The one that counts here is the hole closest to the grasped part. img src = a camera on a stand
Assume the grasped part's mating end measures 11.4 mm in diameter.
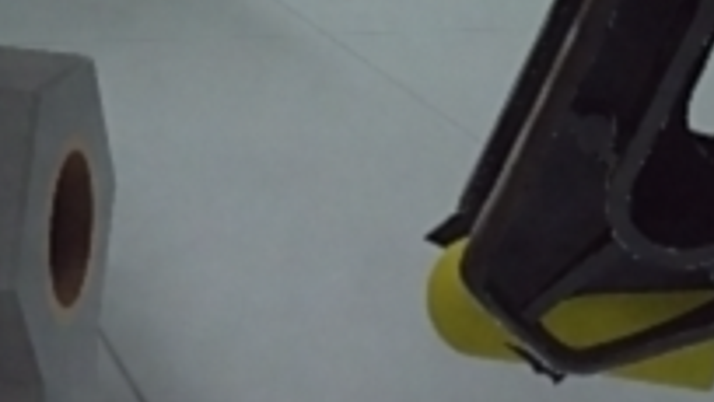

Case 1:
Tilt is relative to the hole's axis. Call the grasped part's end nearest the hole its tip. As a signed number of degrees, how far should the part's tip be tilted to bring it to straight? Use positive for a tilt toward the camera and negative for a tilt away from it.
+6°
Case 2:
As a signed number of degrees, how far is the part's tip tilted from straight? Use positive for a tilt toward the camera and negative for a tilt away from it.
-6°
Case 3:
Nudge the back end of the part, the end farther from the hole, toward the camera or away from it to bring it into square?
Away from it
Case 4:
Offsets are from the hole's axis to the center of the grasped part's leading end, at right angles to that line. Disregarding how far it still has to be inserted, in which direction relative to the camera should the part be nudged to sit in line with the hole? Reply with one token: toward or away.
toward
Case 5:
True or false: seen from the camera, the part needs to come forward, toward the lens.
True
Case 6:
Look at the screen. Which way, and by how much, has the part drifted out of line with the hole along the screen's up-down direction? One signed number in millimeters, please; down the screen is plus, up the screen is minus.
+1.9 mm
